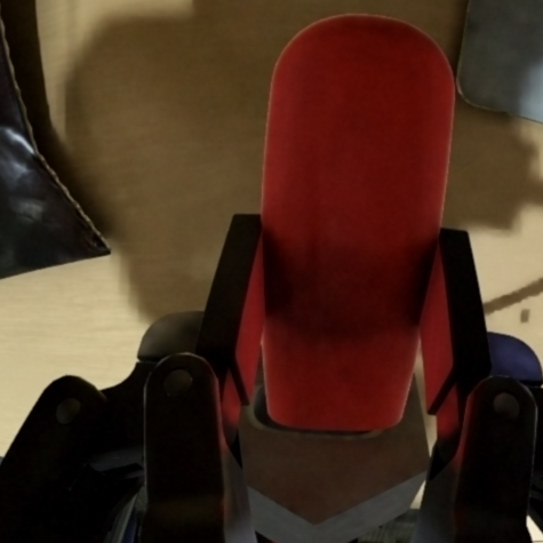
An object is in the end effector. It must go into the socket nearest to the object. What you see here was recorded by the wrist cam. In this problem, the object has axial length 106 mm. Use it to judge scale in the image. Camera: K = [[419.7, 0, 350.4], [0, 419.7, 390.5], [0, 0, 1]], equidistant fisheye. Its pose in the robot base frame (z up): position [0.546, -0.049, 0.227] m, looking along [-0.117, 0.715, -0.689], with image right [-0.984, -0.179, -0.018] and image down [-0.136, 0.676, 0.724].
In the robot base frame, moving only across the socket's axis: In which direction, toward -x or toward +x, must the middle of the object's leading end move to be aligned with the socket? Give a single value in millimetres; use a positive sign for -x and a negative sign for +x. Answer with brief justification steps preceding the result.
Move to the right ≈ -6.1 mm, along [-1.00, -0.03, 0.06]
Move further from the camera ≈ 16.4 mm, along [-0.06, 0.00, -1.00]
x: -6.1 × -1.0 + 16.4 × -0.06 = 5.1 mm
So: -5.1

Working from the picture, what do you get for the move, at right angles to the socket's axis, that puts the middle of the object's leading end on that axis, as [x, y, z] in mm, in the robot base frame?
[5.0, 0.1, -16.7]

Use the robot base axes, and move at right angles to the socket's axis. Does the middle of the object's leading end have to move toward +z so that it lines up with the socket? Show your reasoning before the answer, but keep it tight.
Move to the right ≈ -6.1 mm, along [-1.00, -0.03, 0.06]
Move further from the camera ≈ 16.4 mm, along [-0.06, 0.00, -1.00]
z: -6.1 × 0.06 + 16.4 × -1.0 = -16.8 mm
So: No

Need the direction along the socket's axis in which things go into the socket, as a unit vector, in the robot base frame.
[-0.03, 1.00, 0.00]

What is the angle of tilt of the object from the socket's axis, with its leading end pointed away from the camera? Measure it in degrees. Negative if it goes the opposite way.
1

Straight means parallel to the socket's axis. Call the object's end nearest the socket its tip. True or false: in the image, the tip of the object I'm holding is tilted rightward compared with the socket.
True

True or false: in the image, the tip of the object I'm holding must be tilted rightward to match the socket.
False

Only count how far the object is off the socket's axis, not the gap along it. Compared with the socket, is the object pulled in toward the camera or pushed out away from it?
Pulled in

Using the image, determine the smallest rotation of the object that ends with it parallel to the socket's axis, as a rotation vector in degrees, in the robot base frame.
[1, 0, -4]

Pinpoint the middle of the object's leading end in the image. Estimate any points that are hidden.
[335, 406]

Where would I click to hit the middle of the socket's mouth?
[317, 407]

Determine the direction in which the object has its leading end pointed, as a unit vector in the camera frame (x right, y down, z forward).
[-0.08, 0.68, 0.73]

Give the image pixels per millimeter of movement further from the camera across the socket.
2.0

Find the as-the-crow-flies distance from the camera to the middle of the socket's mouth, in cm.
15.8 cm

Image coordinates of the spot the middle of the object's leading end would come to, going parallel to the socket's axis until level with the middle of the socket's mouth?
[328, 444]
